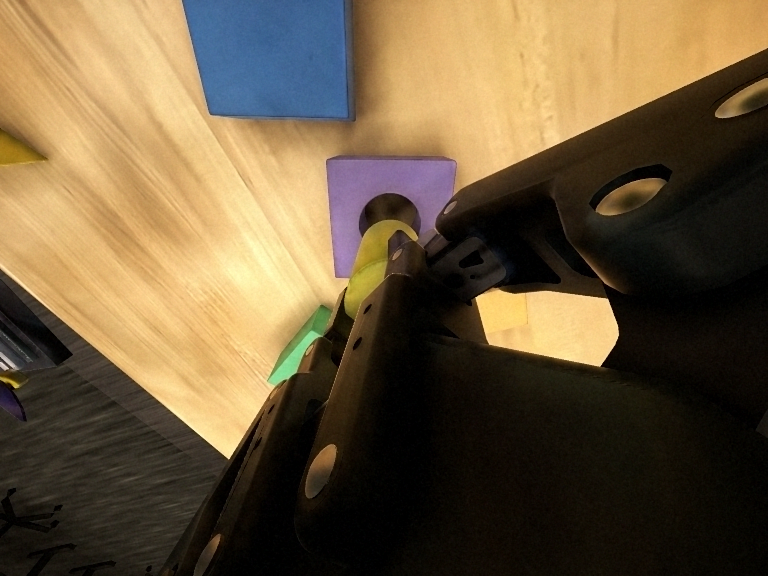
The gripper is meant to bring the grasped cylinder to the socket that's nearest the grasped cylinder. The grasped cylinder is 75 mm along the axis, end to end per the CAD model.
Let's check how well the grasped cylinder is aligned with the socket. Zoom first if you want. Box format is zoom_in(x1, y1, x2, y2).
zoom_in(320, 160, 510, 350)
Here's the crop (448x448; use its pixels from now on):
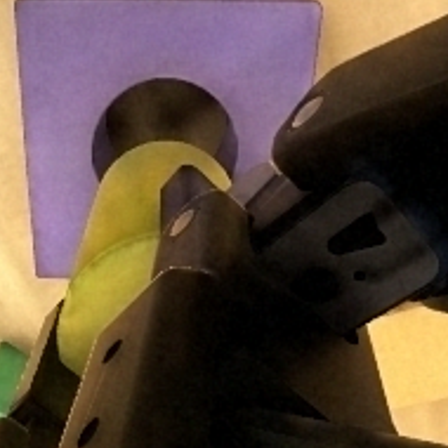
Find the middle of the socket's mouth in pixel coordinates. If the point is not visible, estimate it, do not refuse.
[164, 154]
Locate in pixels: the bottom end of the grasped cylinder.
[165, 211]
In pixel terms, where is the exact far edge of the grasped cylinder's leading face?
[167, 276]
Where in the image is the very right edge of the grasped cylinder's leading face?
[236, 209]
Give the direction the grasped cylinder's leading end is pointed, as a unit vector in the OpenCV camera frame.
[0.02, -0.42, 0.91]
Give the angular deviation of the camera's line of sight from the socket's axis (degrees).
16
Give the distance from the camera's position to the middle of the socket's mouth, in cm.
17.9 cm
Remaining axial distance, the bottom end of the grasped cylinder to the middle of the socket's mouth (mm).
6 mm
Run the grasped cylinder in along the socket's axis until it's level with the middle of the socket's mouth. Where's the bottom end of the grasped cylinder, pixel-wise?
[165, 204]
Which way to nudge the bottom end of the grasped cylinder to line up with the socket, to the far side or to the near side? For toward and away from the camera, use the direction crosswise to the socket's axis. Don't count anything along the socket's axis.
near side
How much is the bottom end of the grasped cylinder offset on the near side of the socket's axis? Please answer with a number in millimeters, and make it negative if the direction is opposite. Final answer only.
-14
